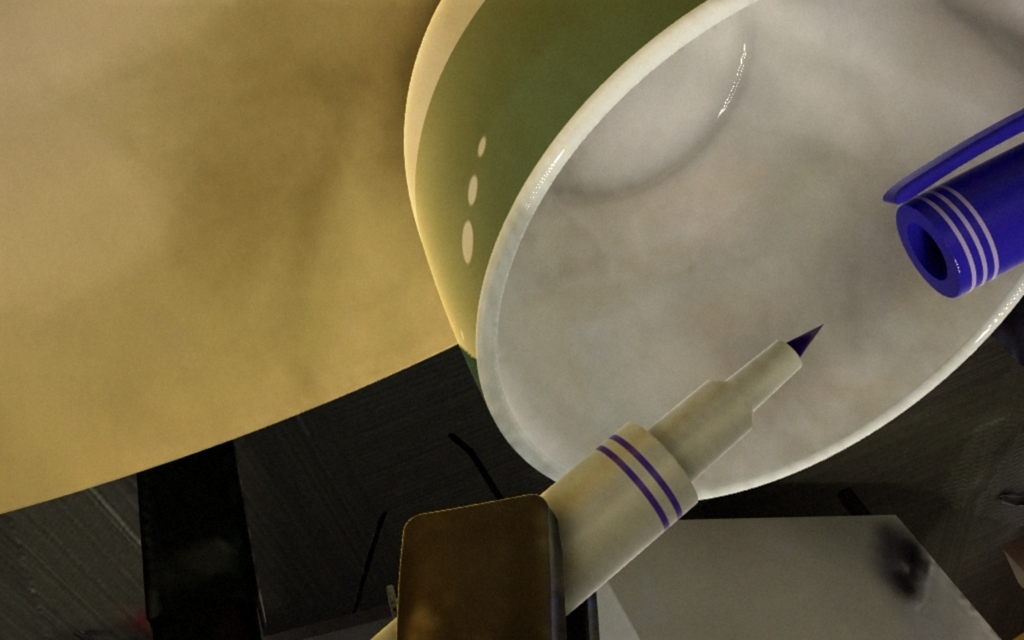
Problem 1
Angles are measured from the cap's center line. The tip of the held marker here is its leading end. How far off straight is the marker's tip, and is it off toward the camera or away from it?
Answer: 13°, away from the camera
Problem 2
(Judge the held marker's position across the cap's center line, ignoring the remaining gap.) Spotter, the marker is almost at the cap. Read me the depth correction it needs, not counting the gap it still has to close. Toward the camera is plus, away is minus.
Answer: -8.7 mm
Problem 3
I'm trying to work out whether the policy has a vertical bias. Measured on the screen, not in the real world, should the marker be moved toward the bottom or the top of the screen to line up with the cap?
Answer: Top
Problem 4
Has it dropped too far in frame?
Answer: Yes
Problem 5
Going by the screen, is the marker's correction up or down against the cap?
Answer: The correction is up on the screen.
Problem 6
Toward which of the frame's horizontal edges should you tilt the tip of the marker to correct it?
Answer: Toward the bottom edge
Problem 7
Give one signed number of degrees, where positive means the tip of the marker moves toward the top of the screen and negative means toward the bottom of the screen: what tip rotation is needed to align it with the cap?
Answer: -12
